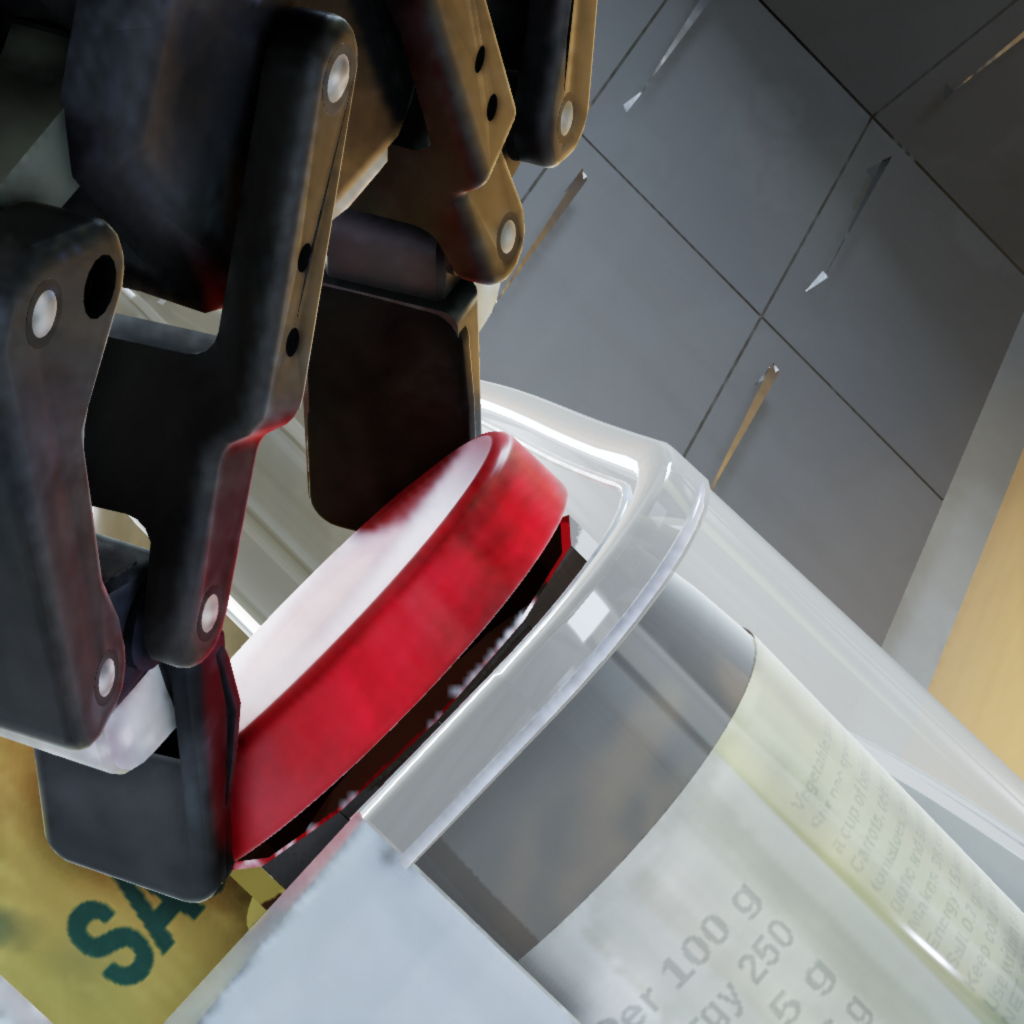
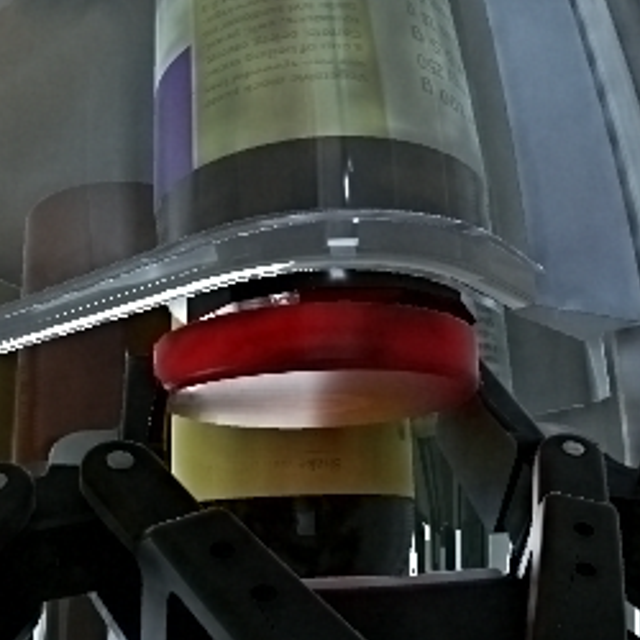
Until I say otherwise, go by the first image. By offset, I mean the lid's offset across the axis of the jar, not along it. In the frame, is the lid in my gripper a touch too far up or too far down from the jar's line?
down
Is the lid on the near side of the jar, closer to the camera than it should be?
No
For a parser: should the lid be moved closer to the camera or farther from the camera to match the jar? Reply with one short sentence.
It should be moved closer to the camera.
